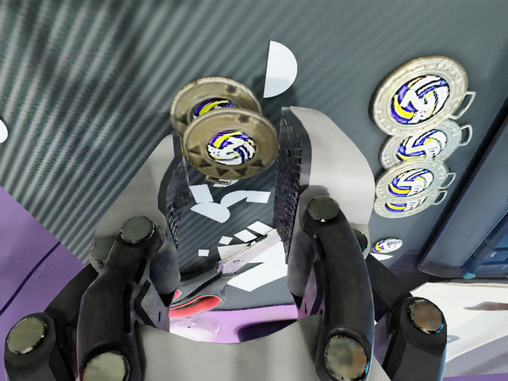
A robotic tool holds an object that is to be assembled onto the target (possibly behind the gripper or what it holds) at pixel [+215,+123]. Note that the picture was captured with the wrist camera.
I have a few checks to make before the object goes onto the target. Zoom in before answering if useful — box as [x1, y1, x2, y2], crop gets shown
[130, 10, 340, 220]
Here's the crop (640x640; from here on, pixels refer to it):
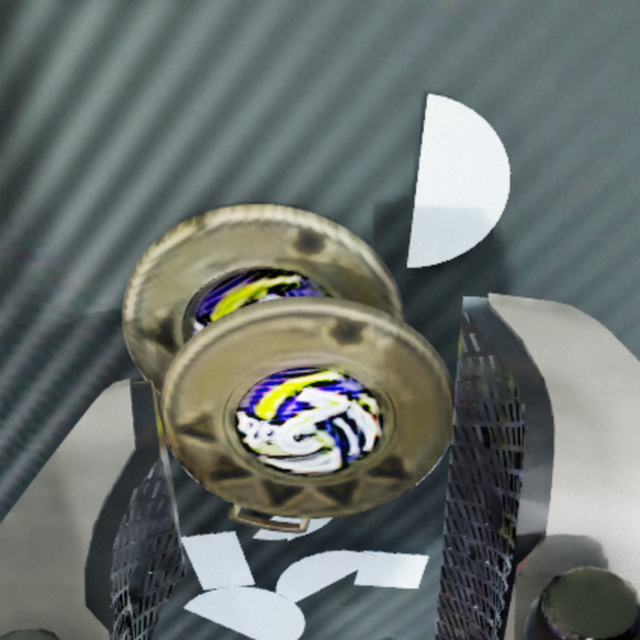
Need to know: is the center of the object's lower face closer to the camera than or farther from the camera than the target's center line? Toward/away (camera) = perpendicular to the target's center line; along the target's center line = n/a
farther
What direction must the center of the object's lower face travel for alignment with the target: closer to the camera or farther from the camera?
closer
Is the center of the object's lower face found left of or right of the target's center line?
right
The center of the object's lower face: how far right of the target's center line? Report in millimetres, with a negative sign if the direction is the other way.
6
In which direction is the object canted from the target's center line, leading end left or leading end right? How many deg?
0°
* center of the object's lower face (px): [306, 423]
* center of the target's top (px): [261, 346]
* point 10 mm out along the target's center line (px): [259, 396]
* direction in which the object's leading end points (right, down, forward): [-0.05, -0.78, 0.63]
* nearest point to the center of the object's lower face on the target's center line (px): [259, 406]
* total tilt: 0°
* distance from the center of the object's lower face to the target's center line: 7 mm
